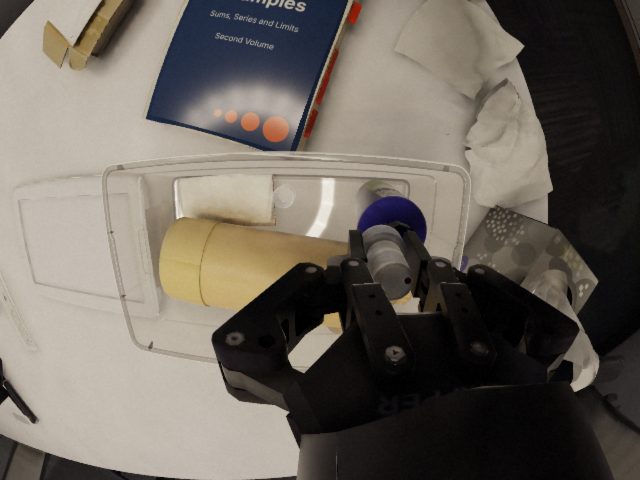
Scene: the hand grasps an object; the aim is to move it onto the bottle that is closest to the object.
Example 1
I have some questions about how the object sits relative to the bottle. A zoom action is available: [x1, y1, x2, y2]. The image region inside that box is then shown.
[290, 150, 450, 310]
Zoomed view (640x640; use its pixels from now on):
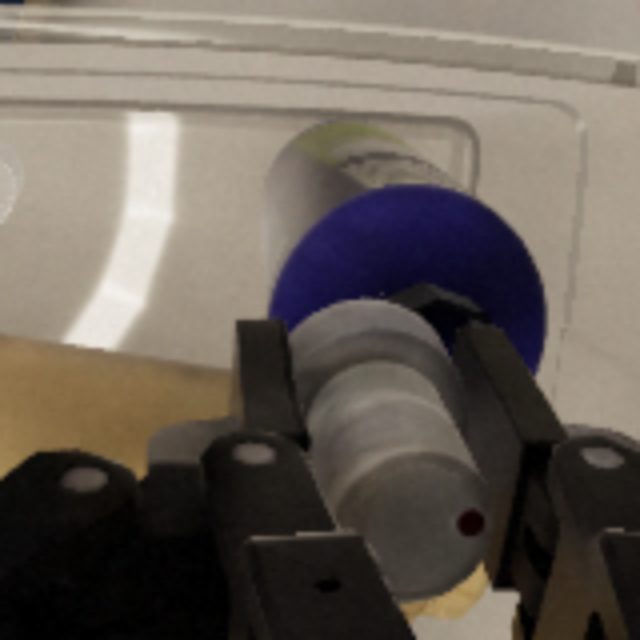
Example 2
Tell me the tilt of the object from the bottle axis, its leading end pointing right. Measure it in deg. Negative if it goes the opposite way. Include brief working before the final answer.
Leading end at (360, 389)
30 mm back along its center line: (400, 468)
If it were straight, that would be at (403, 463)
The difference has a component of 2.4 px left
At about 7.8 px/mm, that's 2.4 / 7.8 = 0.3 mm
Its back end leans asin(0.3 / 30) = 1° that way, so its leading end points right
Answer: +1
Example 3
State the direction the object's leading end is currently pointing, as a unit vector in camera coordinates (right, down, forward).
[0.02, -0.30, 0.95]
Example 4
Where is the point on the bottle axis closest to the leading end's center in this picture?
(458, 390)
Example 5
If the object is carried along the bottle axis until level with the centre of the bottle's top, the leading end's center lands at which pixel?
(347, 366)
